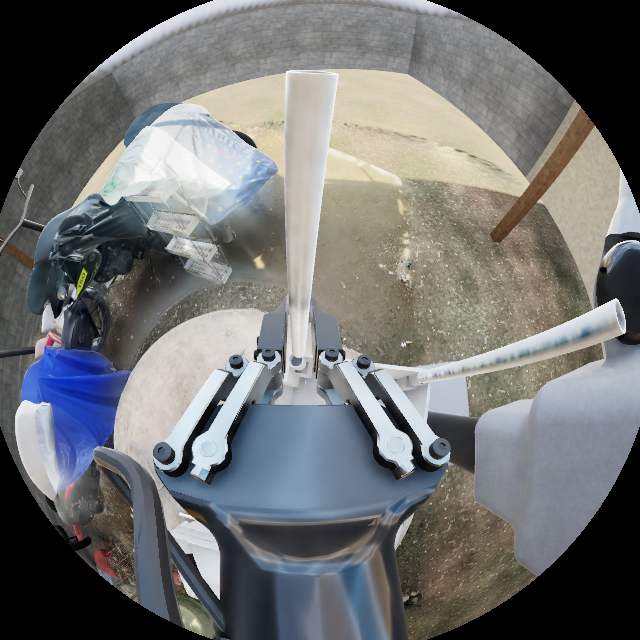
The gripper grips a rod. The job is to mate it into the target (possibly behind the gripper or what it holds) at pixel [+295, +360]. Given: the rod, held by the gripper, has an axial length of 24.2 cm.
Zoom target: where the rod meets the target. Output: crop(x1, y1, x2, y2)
crop(270, 310, 370, 410)
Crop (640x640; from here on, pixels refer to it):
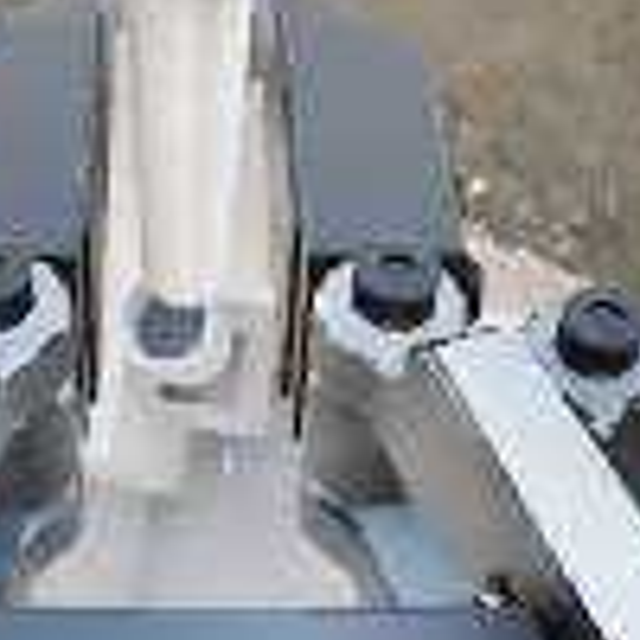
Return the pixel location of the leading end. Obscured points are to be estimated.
[182, 267]
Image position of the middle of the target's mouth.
[164, 320]
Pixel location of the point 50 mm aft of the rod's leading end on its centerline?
[183, 163]
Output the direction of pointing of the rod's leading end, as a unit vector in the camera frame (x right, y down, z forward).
[-0.09, 0.42, 0.90]
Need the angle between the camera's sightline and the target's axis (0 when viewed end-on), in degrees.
11 deg
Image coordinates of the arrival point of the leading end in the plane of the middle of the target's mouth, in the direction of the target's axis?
[188, 276]
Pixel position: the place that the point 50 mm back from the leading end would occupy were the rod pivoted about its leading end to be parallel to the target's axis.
[139, 208]
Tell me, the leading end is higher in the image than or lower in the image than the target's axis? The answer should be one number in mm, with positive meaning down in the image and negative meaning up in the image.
-8.0
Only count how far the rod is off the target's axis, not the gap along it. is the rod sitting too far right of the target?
yes
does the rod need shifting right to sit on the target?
no
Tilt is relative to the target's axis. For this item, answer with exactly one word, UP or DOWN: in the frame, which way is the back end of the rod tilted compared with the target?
UP
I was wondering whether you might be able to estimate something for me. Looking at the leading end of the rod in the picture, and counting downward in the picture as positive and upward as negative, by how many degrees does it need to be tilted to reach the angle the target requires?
-8°
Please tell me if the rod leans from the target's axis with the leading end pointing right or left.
left
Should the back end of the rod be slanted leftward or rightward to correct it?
It should be slanted leftward.
